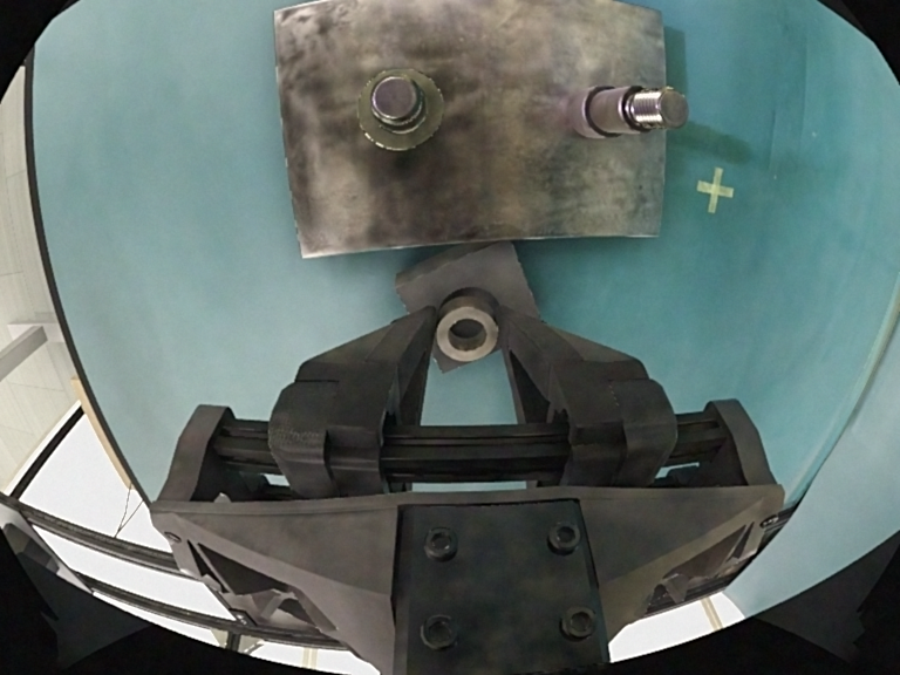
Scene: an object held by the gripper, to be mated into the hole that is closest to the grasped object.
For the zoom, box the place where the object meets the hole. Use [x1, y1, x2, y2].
[410, 270, 530, 390]
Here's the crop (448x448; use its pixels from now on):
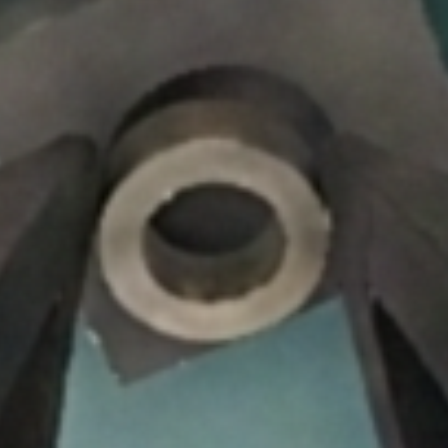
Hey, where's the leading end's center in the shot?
[209, 198]
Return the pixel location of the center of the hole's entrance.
[223, 177]
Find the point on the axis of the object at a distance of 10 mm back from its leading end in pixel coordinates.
[213, 243]
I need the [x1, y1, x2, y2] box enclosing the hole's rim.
[102, 65, 341, 281]
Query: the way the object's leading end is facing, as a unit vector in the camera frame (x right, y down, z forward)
[-0.01, -0.51, 0.86]
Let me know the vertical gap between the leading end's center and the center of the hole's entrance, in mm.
6
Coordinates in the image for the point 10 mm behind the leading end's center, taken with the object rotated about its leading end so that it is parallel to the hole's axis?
[220, 239]
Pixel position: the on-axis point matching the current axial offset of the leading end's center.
[229, 198]
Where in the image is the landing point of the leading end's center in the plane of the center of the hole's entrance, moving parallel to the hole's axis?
[204, 176]
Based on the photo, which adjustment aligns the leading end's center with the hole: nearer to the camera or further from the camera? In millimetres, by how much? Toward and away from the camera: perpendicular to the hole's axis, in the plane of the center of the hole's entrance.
1 mm further
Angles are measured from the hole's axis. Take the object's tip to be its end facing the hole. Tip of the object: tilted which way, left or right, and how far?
5° to the right
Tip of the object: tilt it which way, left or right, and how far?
5° to the left
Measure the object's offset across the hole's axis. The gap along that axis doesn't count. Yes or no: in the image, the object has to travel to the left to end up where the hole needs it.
No
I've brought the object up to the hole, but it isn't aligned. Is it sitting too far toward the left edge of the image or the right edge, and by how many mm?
The left edge, 2 mm
